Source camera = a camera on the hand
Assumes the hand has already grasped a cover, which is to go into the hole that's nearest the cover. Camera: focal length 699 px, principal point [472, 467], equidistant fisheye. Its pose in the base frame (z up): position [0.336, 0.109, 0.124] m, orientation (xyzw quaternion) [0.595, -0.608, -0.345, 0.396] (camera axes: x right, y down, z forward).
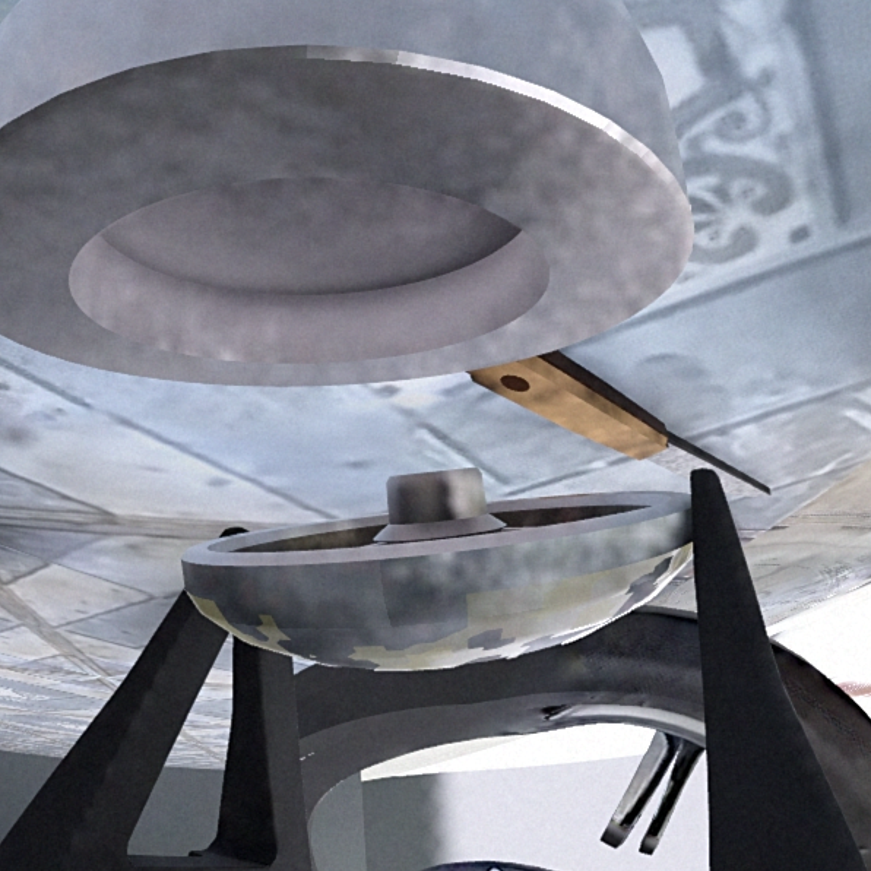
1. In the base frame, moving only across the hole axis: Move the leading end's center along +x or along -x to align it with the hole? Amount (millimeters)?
-x, 4 mm
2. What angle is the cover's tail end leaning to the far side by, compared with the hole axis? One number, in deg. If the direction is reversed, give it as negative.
+5.7
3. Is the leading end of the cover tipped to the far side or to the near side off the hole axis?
Near side
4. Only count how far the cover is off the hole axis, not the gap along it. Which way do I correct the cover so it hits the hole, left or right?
left
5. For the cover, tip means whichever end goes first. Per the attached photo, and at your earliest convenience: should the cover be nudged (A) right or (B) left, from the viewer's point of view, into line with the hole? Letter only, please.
B
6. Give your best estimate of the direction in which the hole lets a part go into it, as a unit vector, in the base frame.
[0.34, 0.00, -0.94]
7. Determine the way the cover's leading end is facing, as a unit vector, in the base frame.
[0.44, 0.05, -0.90]
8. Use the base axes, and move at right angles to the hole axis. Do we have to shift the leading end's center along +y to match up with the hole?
Yes
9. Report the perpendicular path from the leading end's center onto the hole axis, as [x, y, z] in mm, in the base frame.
[-3.7, 19.0, -1.3]
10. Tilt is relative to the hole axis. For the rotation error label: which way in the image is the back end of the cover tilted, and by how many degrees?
Right, 3.7°
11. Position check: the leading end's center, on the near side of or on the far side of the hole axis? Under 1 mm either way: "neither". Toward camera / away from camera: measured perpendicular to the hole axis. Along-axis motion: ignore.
Near side
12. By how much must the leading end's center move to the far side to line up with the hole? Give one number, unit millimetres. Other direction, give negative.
+6
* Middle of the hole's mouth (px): [309, 299]
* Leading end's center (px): [433, 471]
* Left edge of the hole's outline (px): [86, 315]
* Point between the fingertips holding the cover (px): [449, 516]
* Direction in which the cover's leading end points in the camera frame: [-0.11, -0.99, 0.01]
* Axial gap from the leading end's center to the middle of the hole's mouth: 30 mm
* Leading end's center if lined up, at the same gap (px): [311, 481]
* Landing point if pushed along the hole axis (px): [424, 282]
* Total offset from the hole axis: 19 mm
